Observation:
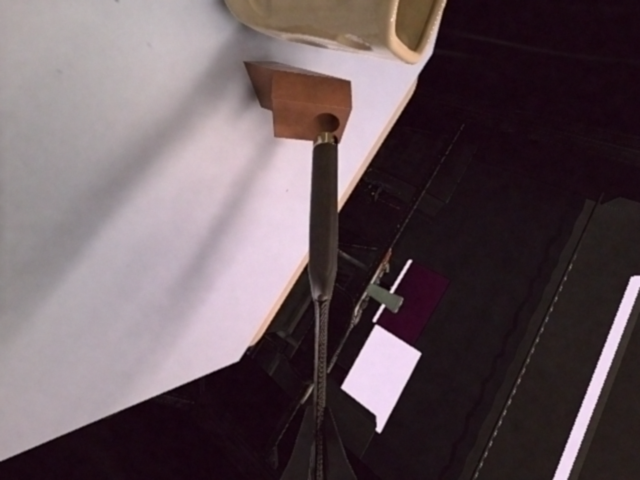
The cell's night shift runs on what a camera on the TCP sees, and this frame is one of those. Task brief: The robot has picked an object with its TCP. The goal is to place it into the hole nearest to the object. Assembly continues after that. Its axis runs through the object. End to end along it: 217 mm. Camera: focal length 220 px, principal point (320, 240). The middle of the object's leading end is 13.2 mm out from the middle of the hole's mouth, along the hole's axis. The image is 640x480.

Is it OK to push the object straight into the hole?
Yes. It's lined up and straight, so push it straight in.
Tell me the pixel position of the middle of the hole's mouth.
(325, 124)
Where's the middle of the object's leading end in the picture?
(325, 139)
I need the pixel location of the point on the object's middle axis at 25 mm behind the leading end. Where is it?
(325, 170)
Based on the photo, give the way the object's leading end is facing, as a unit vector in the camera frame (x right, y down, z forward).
[0.00, -0.98, 0.21]
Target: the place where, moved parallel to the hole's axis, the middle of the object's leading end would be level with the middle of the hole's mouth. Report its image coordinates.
(325, 124)
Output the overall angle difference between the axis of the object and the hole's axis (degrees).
1.8°
